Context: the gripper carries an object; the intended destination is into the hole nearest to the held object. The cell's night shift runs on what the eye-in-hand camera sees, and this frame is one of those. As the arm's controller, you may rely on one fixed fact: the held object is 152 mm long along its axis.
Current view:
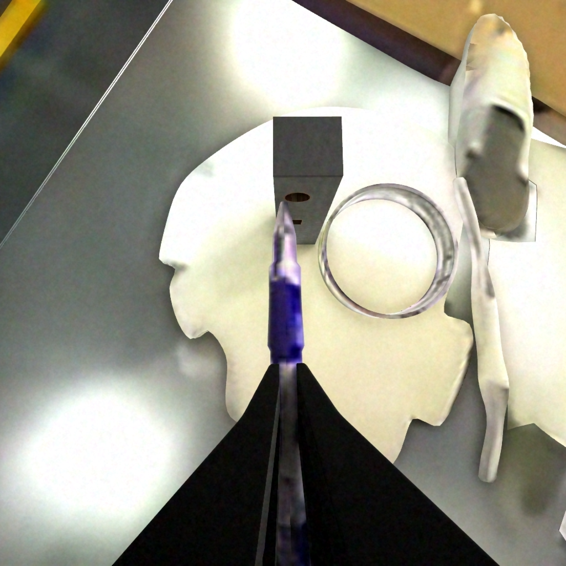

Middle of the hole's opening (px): (297, 197)
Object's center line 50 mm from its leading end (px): (286, 332)
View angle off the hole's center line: 67°
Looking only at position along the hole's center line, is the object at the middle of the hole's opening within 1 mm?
No
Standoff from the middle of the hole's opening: 4 mm
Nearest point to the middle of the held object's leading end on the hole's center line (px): (297, 206)
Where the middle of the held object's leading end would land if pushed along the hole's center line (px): (283, 194)
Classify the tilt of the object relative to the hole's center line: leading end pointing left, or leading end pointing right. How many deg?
Left, 1°
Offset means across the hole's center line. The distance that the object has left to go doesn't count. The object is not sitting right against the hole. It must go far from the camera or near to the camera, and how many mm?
Far from the camera, by 4 mm.
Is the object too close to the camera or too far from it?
Too close
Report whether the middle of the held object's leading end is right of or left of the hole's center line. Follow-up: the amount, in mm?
Left, 5 mm
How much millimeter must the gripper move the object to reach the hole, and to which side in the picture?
5 mm to the right
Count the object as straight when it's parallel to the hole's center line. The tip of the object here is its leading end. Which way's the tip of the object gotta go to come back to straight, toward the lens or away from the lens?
Toward
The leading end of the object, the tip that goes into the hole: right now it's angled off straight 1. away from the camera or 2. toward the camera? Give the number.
1
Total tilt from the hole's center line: 3°
